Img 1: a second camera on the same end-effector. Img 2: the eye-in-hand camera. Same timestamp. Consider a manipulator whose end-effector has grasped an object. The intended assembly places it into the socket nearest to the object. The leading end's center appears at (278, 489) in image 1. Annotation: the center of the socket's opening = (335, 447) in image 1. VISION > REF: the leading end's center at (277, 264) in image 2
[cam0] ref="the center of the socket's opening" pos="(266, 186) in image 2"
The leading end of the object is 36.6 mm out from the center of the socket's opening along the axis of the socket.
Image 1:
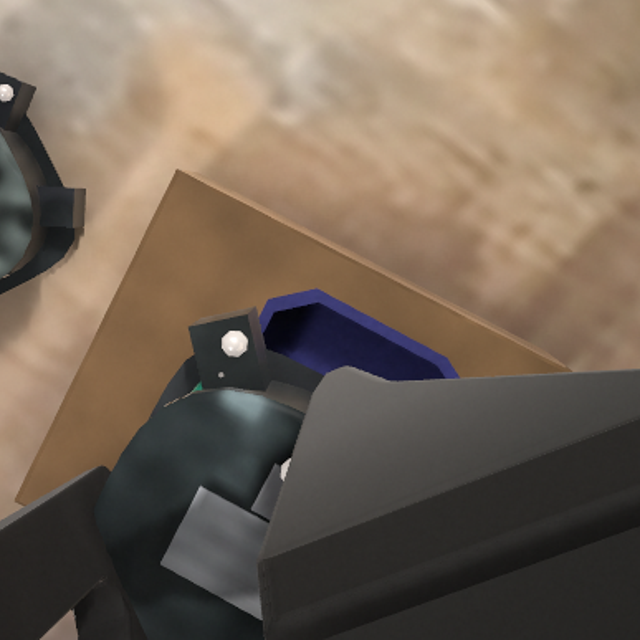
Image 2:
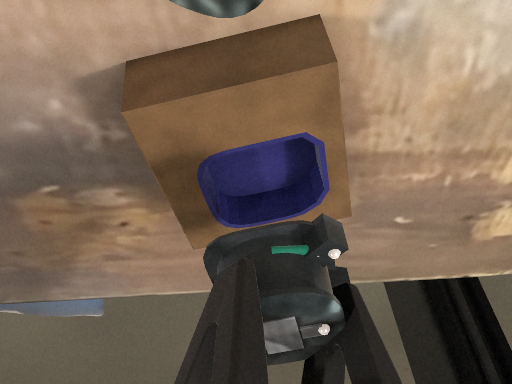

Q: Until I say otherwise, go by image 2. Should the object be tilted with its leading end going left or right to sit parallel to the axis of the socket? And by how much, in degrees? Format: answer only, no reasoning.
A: 1° left
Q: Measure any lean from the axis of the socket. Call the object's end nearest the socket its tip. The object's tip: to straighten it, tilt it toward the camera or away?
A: Toward, by 2°.
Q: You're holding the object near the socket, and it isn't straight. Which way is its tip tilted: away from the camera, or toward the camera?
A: away
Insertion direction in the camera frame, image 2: [-0.11, -0.74, 0.66]
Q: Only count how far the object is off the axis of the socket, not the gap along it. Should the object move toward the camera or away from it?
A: away
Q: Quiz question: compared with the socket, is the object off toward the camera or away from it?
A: Toward it
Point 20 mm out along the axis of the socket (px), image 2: (274, 233)
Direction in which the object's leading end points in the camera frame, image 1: [0.15, -0.11, 0.98]
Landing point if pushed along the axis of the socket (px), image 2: (262, 169)
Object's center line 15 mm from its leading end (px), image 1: (265, 529)
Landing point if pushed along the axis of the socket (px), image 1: (290, 422)
